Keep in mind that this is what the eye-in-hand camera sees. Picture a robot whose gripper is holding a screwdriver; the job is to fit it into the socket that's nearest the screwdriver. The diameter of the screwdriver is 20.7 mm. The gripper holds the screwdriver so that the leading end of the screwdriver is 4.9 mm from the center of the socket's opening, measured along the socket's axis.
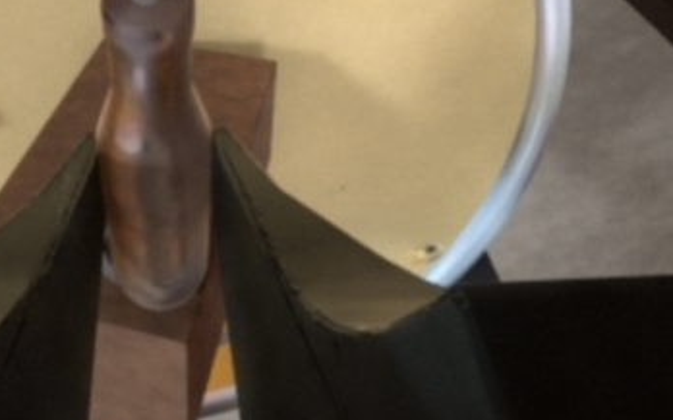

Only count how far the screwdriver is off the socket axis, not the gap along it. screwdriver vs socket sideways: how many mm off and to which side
2 mm, right

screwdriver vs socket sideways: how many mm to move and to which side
2 mm, left
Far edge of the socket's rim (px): [148, 209]
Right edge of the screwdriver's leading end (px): [201, 270]

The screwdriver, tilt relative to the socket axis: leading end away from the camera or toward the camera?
Away

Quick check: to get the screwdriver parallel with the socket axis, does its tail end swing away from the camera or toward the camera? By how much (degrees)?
Away, 11°

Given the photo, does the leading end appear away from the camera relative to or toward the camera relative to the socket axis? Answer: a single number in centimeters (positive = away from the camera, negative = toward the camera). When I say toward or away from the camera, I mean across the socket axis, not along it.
-1.3
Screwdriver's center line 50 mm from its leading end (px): [154, 136]
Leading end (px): [160, 273]
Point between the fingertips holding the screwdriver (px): [154, 123]
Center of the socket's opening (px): [149, 243]
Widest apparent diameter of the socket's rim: 90 px
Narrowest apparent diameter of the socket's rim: 71 px
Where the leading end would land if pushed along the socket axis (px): [161, 287]
